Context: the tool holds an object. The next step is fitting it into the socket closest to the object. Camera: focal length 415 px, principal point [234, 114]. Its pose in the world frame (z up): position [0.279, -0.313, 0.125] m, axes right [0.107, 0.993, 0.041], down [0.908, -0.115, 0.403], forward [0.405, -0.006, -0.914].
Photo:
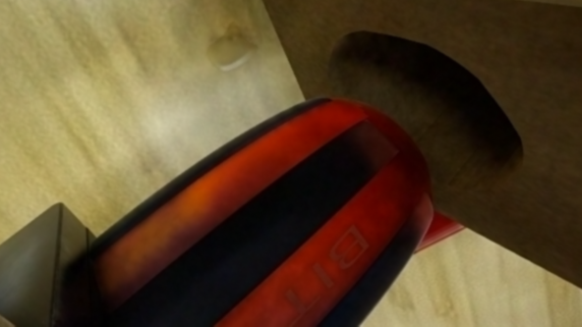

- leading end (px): [388, 139]
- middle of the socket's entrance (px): [409, 115]
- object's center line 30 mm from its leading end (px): [233, 274]
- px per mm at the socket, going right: 6.9
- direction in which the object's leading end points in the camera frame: [0.77, -0.61, 0.16]
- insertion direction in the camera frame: [0.70, -0.66, 0.26]
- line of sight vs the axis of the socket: 59°
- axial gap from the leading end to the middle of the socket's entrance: 5.2 mm
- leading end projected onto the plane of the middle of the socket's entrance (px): [409, 116]
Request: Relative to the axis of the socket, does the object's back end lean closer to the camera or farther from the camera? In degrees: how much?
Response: farther, 4°
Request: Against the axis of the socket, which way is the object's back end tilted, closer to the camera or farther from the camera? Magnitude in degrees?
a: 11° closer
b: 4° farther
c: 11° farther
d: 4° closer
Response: b
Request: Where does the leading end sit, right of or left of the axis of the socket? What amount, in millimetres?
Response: right, 0.1 mm
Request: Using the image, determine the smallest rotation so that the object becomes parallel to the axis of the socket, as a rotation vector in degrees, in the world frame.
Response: [-7, -2, 2]
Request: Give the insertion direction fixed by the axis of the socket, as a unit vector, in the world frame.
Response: [-0.42, 0.77, -0.47]
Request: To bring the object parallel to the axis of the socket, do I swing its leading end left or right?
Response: left
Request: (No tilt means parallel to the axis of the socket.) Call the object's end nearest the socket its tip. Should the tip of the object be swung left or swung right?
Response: It should be swung left.
